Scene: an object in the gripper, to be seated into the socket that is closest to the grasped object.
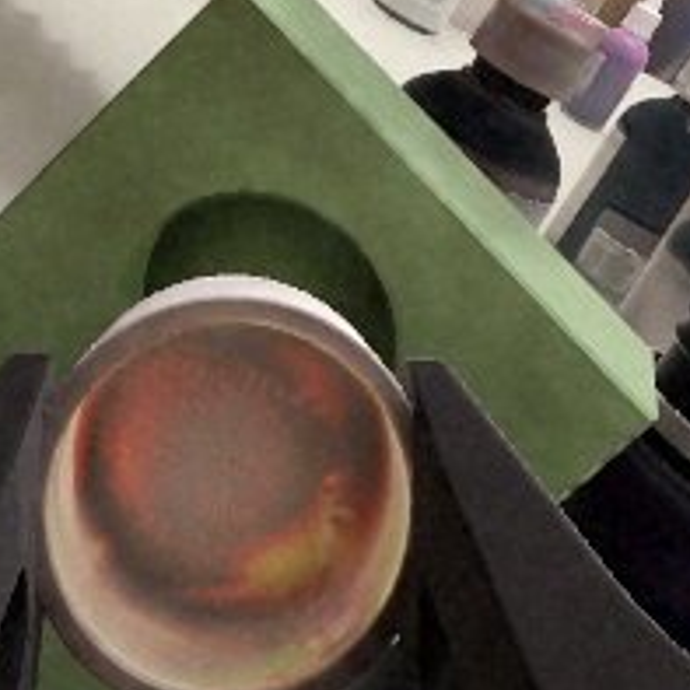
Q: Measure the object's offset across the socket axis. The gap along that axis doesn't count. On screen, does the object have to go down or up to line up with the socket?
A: Down
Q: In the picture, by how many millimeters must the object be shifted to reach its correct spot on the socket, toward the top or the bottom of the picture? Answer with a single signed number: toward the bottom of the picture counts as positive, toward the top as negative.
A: +2.3 mm
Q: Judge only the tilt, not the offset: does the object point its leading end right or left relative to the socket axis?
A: left
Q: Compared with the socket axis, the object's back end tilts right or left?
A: right
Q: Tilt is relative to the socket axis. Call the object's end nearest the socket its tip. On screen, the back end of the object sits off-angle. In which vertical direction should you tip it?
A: Down
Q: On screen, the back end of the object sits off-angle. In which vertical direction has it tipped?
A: Up
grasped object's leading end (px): [229, 445]
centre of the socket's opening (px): [251, 335]
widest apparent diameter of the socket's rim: 298 px
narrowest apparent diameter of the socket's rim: 271 px
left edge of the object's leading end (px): [60, 440]
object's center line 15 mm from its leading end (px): [229, 504]
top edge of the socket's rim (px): [251, 190]
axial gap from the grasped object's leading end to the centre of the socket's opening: 0.0330 m
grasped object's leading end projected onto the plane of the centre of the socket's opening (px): [314, 319]
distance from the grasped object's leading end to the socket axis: 0.0073 m
